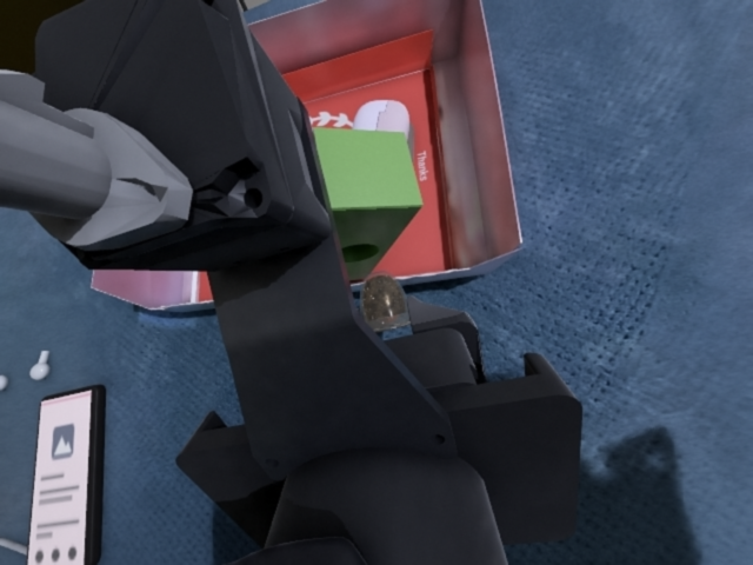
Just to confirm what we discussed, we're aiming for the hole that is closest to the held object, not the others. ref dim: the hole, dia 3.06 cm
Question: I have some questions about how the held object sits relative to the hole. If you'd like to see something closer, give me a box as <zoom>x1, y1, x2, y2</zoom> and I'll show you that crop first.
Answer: <zoom>310, 190, 450, 330</zoom>
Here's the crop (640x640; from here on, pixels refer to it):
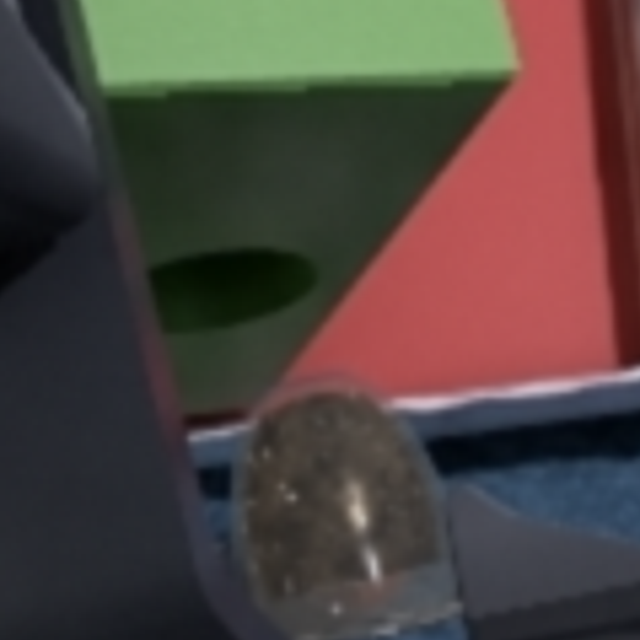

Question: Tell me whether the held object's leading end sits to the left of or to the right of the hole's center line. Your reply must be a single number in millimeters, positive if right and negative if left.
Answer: 10.6

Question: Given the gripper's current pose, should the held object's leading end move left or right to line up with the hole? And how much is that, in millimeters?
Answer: 10.6 mm left

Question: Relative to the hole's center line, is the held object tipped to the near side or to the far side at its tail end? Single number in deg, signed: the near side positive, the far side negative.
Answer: -6

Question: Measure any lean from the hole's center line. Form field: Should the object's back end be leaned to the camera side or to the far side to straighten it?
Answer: The back end should be leaned 6° to the camera side.

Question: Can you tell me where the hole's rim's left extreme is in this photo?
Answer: (102, 315)

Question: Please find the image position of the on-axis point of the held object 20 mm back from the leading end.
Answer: (340, 526)

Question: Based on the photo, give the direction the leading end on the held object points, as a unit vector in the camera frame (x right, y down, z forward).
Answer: [-0.22, -0.97, 0.12]

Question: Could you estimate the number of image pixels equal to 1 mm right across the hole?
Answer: 7.2

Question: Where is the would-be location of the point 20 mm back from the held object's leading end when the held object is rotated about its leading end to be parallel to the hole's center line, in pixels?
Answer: (336, 526)

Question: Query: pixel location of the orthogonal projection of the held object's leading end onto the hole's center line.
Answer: (230, 398)

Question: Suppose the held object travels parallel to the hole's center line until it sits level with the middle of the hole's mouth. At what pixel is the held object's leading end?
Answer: (286, 279)

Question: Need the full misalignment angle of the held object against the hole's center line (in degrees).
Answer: 6
